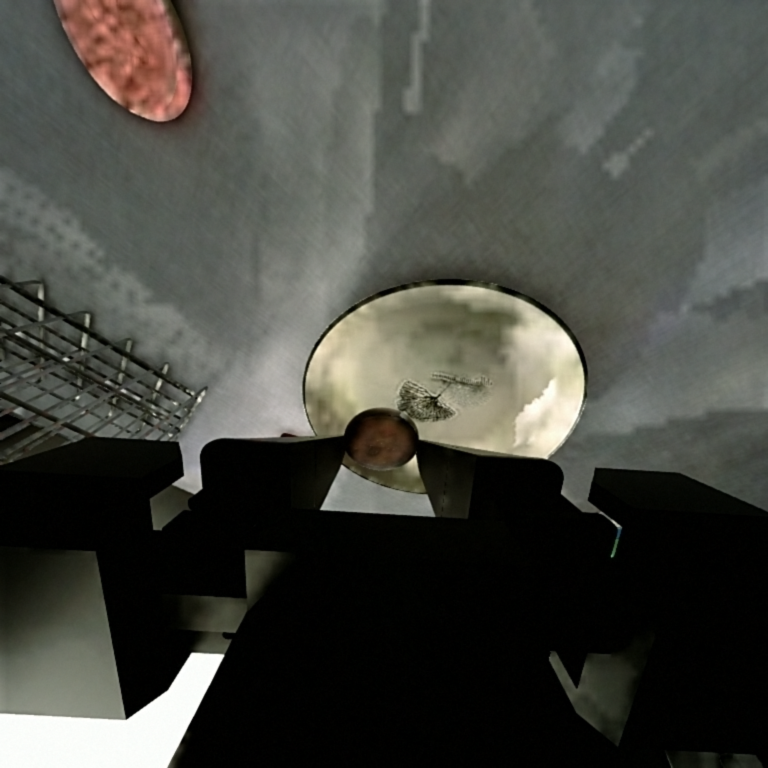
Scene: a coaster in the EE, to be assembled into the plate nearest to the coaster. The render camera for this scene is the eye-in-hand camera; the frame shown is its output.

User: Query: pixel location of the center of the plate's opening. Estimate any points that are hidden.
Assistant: (431, 421)

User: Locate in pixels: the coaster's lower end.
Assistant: (381, 436)

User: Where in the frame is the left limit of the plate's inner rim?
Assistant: (308, 417)

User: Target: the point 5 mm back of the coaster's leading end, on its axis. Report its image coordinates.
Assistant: (381, 441)

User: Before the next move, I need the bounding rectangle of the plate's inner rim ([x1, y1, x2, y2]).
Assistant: [305, 286, 581, 492]

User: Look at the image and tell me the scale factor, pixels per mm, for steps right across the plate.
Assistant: 1.5

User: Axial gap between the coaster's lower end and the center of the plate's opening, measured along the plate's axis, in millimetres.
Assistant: 14.2 mm

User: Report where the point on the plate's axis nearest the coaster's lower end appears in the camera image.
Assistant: (433, 437)

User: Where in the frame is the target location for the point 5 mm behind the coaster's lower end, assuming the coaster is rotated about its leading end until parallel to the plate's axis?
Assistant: (380, 442)

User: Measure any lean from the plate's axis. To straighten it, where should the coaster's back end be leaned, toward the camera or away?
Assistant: It should be leaned away from the camera.

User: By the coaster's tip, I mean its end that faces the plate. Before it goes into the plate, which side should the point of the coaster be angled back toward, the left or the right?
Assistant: It should be angled back toward the right.

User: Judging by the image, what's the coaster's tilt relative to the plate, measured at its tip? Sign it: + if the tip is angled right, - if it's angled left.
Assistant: -4°

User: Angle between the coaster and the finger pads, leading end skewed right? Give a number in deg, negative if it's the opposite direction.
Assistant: 0

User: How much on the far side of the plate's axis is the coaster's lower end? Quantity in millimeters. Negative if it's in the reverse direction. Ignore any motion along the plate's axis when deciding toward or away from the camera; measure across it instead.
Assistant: 0.4

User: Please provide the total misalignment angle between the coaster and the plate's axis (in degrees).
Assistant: 9°
